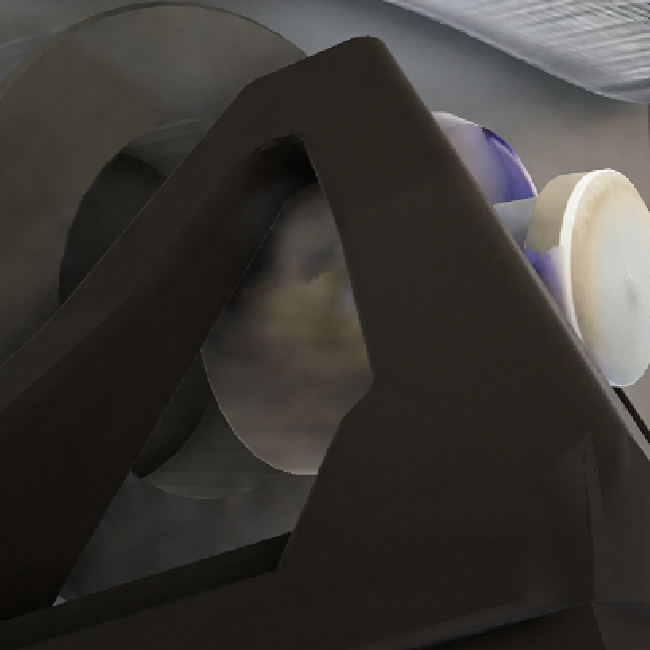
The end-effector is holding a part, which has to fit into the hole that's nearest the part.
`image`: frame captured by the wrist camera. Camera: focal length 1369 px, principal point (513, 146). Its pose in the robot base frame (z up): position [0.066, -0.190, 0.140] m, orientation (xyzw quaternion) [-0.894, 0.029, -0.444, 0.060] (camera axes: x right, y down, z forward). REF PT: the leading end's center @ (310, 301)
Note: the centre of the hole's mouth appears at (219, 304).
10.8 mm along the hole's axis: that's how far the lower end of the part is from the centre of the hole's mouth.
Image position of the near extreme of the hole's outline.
(54, 319)
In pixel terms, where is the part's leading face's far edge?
(404, 292)
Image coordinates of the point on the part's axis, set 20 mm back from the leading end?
(488, 290)
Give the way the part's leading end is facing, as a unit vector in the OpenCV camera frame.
[-0.87, 0.11, 0.48]
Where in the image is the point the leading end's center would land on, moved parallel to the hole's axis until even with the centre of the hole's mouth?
(235, 308)
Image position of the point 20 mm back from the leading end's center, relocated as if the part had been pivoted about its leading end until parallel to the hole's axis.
(469, 287)
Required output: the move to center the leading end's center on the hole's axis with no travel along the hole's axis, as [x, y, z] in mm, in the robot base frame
[-2.1, 0.6, 0.0]
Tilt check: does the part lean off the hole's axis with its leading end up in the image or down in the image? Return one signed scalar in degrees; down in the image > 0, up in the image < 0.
-1
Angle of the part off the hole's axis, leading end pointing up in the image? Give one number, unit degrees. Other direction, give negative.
1
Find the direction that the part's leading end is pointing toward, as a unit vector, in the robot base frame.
[-0.14, 0.02, -0.99]
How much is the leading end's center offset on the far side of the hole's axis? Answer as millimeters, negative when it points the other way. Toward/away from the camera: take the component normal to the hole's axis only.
2.1
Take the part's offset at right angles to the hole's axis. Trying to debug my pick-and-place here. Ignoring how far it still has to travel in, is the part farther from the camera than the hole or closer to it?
Farther
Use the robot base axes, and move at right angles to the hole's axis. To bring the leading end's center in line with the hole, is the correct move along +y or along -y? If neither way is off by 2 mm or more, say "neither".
neither
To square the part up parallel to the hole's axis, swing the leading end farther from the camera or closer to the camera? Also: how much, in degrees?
8 degrees farther
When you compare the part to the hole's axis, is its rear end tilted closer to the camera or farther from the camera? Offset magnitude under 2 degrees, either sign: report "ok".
farther
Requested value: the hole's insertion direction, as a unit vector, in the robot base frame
[0.00, 0.00, -1.00]
